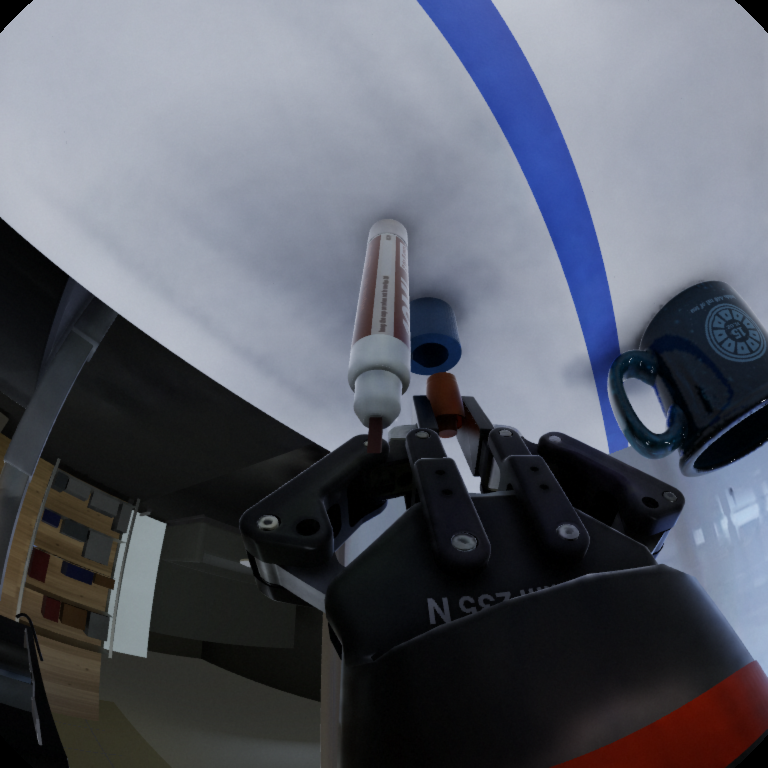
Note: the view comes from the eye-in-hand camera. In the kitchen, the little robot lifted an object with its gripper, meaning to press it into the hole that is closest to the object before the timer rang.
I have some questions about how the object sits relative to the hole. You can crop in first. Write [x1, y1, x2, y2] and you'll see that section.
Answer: [350, 290, 510, 450]
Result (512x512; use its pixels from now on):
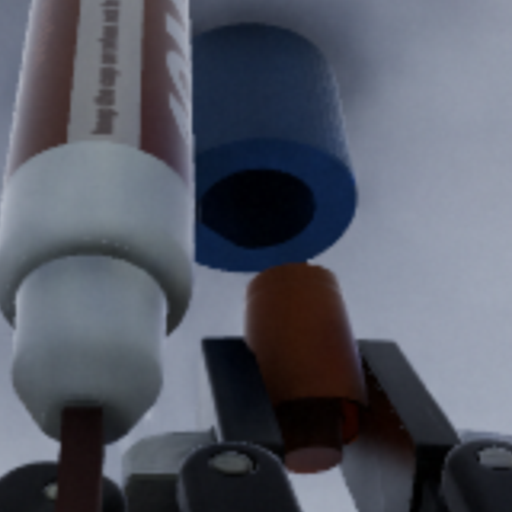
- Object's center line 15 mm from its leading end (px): (302, 377)
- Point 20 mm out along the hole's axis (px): (267, 309)
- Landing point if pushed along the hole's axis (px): (282, 205)
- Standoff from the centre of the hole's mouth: 1.72 cm
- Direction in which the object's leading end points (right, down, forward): [-0.01, -0.84, 0.54]
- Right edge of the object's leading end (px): (341, 284)
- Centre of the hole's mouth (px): (257, 210)
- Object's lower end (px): (292, 290)
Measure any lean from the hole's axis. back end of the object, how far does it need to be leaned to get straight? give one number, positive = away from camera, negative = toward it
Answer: -5°
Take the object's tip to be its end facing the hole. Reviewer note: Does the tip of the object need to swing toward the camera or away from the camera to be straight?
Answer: The tip needs to swing 5° away from the camera.
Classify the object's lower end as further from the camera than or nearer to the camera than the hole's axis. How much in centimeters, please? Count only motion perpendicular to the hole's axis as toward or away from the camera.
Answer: 0.03 cm nearer
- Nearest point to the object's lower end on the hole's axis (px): (265, 294)
